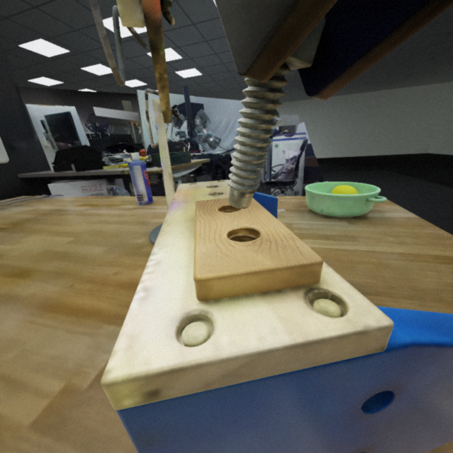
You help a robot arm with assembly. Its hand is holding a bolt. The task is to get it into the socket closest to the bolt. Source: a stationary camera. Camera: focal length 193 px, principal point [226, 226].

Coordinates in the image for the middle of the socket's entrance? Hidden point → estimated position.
[243, 233]

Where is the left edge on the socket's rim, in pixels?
[226, 234]

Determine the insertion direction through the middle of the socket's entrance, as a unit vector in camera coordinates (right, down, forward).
[0.06, 0.92, 0.38]

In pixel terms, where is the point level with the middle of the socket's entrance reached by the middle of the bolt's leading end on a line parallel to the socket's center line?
[240, 235]

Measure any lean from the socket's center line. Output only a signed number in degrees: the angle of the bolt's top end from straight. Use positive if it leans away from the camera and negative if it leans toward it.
-13

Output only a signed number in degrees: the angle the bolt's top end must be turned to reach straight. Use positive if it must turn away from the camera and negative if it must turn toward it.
13

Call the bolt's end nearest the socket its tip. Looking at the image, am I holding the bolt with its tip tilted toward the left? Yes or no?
Yes
